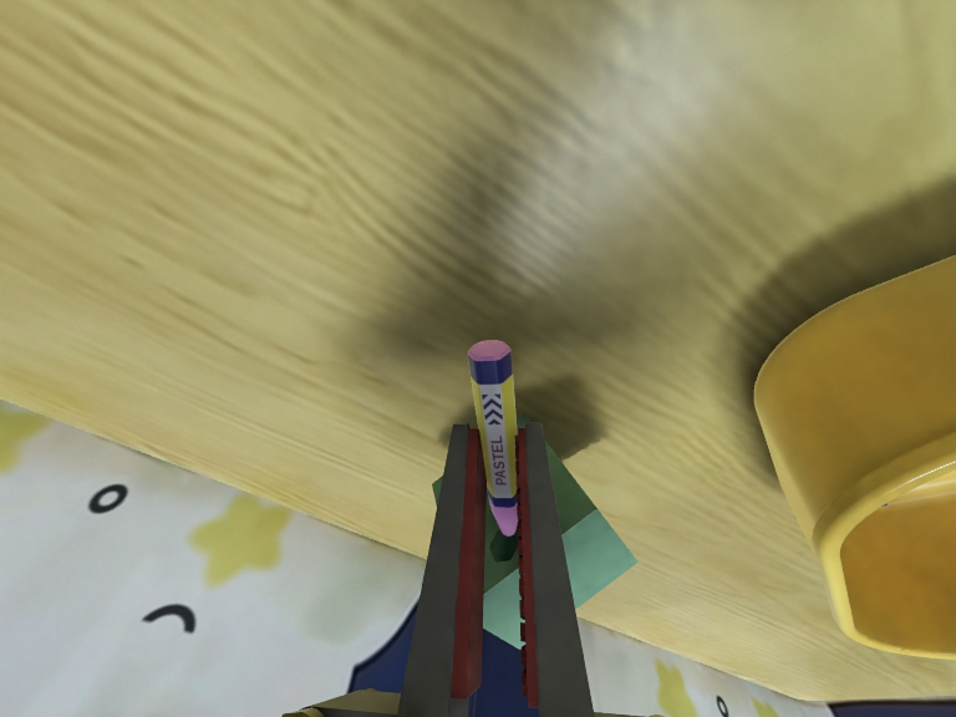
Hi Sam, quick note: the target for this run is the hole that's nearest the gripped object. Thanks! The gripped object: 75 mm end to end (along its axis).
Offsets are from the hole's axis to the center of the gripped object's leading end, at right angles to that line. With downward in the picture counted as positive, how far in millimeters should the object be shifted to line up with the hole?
+4.9 mm
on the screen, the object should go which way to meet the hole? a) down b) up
a
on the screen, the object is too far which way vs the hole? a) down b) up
b
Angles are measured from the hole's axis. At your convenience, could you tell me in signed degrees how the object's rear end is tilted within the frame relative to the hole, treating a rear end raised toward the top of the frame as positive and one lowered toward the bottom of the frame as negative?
+23°
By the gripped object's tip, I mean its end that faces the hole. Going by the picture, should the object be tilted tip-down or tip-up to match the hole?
tip-up
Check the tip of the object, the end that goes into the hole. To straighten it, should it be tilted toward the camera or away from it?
Toward the camera
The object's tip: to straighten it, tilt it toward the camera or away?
Toward, by 14°.
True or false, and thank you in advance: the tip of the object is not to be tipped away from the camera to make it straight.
True
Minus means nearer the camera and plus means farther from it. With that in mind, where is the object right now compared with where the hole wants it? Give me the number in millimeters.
-0.8 mm
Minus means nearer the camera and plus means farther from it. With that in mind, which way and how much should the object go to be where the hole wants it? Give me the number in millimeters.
+0.8 mm
